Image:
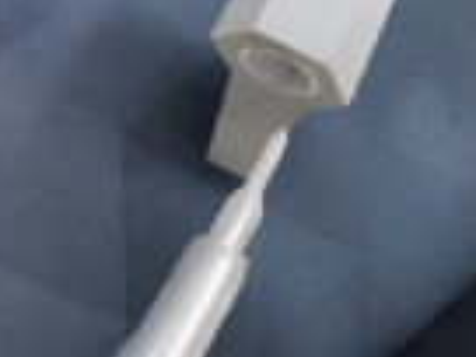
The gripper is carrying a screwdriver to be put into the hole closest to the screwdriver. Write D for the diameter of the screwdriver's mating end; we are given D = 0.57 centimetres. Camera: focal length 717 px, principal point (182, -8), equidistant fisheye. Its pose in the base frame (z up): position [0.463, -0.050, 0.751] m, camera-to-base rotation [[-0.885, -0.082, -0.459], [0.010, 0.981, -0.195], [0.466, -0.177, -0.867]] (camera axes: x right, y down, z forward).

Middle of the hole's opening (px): (278, 72)
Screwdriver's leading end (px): (285, 126)
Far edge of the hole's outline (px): (272, 85)
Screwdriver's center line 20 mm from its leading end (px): (201, 288)
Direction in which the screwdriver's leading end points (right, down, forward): [0.47, -0.78, 0.41]
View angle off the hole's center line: 68 deg
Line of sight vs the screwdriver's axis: 71 deg
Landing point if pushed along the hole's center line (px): (298, 99)
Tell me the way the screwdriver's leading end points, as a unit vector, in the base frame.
[-0.54, -0.84, 0.00]
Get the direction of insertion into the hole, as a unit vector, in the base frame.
[-0.53, -0.85, 0.00]
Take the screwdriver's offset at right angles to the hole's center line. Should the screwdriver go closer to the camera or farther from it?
Closer
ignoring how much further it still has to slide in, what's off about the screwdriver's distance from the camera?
it's too far
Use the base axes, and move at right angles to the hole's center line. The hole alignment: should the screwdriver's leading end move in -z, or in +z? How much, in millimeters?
+z, 2.3 mm
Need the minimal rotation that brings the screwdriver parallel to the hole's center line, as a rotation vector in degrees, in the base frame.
[0, 0, 1]
